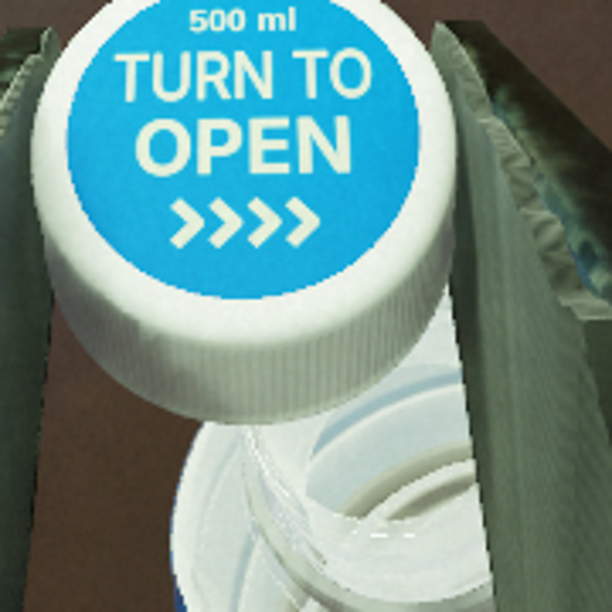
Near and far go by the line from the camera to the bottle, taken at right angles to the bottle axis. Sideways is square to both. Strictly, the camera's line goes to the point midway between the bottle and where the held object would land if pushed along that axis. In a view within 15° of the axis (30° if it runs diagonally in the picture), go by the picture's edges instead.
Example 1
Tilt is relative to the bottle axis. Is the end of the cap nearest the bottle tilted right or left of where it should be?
left
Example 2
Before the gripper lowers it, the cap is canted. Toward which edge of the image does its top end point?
Right
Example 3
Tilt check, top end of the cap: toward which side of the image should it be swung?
Left
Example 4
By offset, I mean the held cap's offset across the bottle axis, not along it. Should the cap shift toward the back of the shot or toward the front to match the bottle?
Toward the front
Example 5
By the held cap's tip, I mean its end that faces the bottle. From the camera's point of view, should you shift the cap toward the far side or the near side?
The near side
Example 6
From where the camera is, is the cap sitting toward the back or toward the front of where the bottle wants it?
back
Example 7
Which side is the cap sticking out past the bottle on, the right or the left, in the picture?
left
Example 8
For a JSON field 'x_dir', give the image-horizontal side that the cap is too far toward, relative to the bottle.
left
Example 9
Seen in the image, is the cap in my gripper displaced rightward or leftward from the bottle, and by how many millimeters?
Leftward, 4.2 mm
